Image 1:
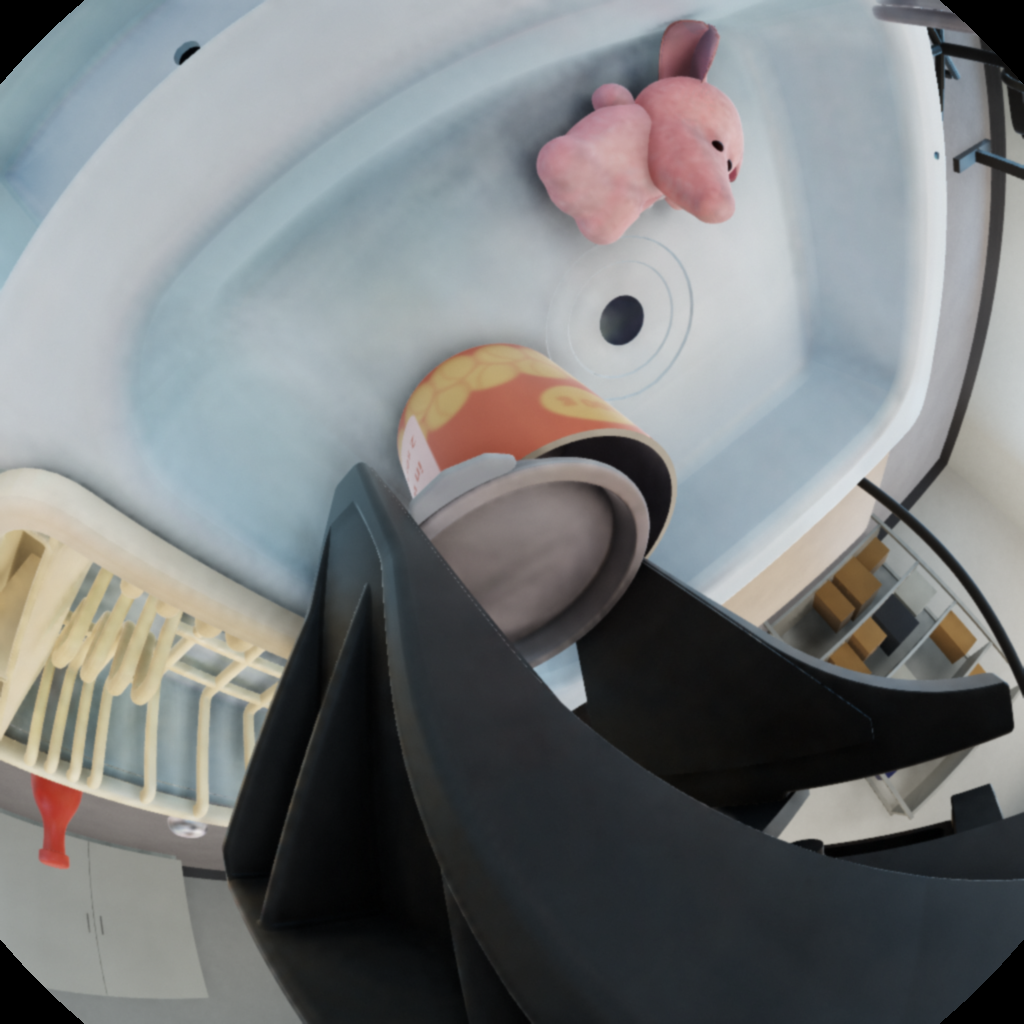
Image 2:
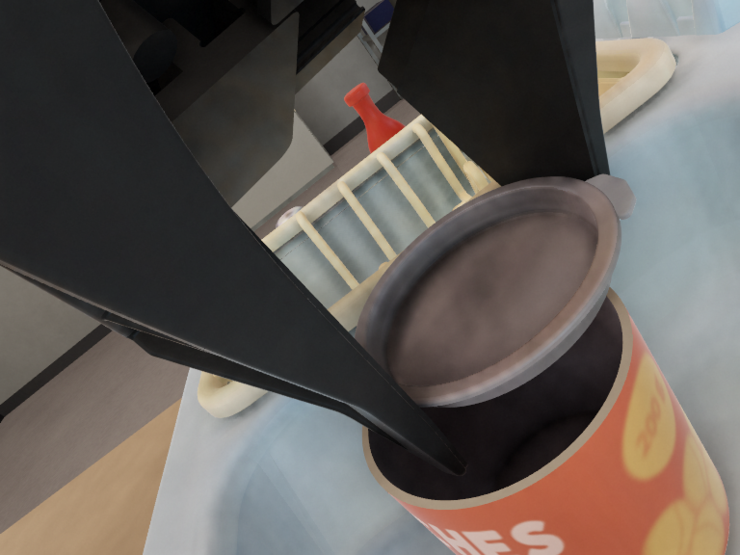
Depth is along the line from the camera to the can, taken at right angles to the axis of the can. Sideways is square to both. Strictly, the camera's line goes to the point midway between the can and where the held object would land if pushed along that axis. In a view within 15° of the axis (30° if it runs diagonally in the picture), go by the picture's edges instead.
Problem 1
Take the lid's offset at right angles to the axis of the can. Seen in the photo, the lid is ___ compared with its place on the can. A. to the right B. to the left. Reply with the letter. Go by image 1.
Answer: B
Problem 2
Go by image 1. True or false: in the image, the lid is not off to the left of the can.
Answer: False
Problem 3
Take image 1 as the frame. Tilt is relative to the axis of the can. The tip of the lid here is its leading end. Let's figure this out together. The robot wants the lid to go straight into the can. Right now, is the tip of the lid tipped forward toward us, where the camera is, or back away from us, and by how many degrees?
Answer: Forward toward us, 2 degrees.
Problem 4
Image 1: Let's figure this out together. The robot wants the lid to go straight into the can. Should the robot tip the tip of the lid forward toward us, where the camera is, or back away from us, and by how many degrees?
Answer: Back away from us, 2 degrees.
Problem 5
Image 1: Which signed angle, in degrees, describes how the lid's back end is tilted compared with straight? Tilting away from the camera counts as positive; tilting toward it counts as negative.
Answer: +2°
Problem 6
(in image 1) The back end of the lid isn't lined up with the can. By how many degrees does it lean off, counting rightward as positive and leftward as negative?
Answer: +3°
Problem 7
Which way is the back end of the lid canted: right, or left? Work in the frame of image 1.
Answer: It's canted right.
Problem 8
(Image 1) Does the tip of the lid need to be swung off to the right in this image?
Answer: Yes.
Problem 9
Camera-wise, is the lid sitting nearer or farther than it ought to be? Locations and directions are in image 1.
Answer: nearer
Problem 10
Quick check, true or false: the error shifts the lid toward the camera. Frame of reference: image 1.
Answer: True
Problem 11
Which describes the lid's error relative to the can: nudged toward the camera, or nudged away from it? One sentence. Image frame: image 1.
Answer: It's nudged toward the camera.
